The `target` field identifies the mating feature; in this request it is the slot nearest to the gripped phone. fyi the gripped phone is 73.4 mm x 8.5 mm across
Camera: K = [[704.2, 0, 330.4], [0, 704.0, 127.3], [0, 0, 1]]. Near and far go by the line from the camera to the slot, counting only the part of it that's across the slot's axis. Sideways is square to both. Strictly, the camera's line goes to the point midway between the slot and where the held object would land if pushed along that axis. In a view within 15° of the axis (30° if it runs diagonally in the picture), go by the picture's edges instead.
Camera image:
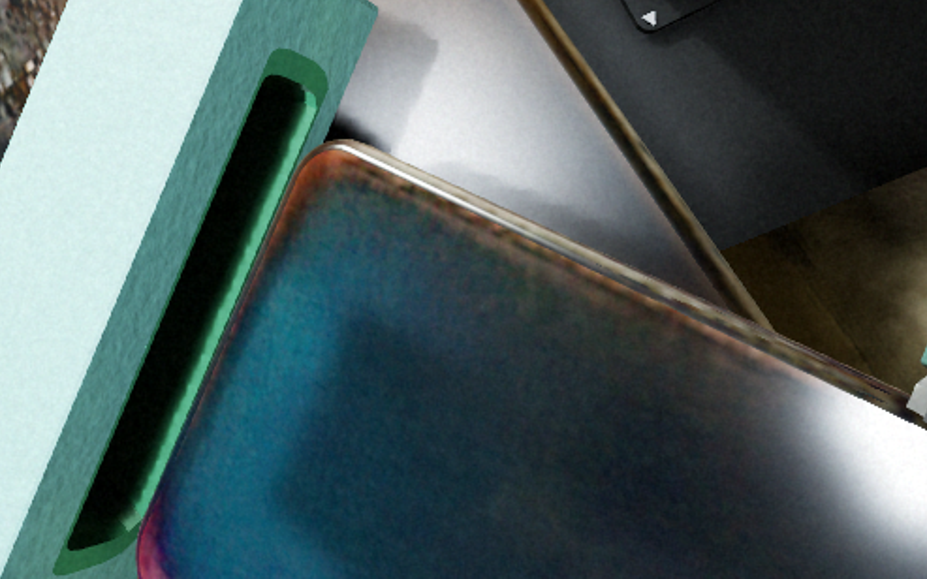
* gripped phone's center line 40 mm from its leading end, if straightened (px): (445, 522)
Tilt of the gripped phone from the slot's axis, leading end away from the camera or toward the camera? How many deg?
0 deg
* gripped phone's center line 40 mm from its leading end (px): (444, 524)
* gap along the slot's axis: 0.0069 m
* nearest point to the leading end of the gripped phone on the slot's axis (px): (225, 337)
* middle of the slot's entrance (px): (197, 315)
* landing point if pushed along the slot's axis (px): (202, 324)
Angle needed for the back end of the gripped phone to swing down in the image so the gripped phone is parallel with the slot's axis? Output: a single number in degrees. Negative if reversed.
0
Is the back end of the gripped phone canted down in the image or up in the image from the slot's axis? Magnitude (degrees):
0 deg
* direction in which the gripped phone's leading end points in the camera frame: [-0.72, -0.33, 0.61]
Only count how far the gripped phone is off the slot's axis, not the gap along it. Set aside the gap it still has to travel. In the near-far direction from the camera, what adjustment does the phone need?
Move it nearer the camera.
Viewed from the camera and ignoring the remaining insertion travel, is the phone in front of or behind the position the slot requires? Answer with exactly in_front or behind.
behind
